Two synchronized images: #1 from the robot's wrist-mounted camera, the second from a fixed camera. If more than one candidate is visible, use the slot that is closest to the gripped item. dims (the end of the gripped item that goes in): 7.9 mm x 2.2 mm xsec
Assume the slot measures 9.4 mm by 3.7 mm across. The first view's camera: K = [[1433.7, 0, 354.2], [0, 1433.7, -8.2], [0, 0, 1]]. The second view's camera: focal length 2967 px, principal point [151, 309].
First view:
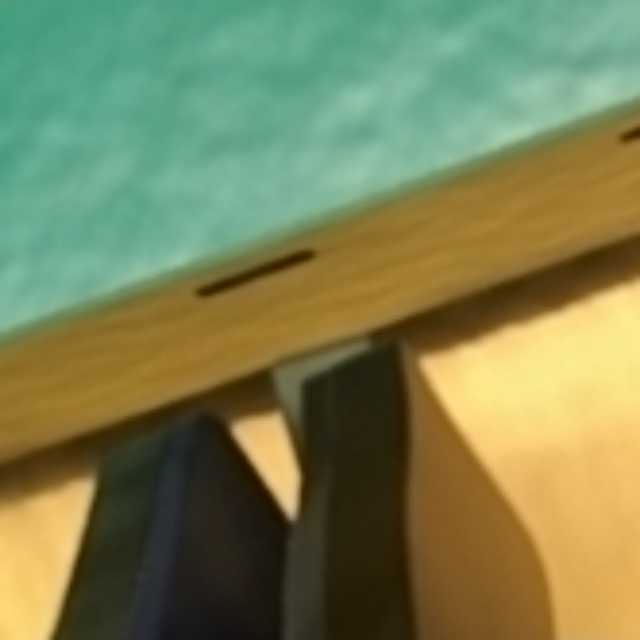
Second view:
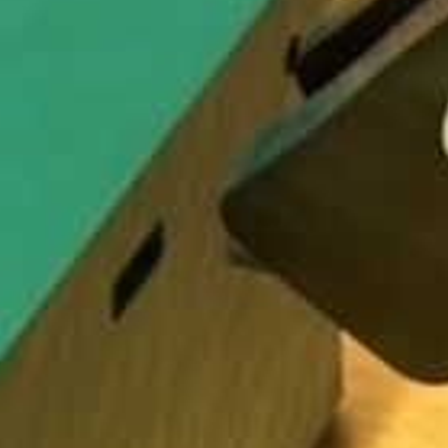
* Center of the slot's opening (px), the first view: [255, 273]
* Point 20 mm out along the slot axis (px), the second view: [395, 327]
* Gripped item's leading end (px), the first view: [320, 345]
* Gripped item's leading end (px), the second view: [245, 228]
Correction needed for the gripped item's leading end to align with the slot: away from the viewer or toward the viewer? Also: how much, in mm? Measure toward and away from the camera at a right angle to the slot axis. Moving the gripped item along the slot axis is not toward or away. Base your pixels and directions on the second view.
0.9 mm toward
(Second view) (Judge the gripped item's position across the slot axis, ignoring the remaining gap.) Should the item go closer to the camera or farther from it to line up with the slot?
Closer
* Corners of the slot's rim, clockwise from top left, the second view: [162, 213], [165, 253], [113, 327], [110, 286]
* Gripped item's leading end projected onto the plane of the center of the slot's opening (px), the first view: [291, 251]
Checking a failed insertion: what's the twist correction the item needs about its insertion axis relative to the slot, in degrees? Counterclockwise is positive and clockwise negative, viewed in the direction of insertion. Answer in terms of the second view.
5°
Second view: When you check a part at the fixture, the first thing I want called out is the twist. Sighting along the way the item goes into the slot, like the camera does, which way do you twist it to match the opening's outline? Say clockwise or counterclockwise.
counterclockwise
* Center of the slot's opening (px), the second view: [138, 269]
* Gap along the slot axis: 7.1 mm
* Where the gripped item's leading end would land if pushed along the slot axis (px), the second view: [156, 208]
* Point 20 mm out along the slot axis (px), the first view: [335, 548]
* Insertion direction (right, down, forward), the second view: [-0.91, -0.21, 0.35]
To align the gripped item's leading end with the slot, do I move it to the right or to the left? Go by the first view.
Left
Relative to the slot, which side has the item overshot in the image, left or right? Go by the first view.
Right
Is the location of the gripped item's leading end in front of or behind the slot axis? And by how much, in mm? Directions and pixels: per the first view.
3.7 mm in front
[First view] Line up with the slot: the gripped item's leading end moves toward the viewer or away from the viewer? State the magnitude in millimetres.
3.7 mm away
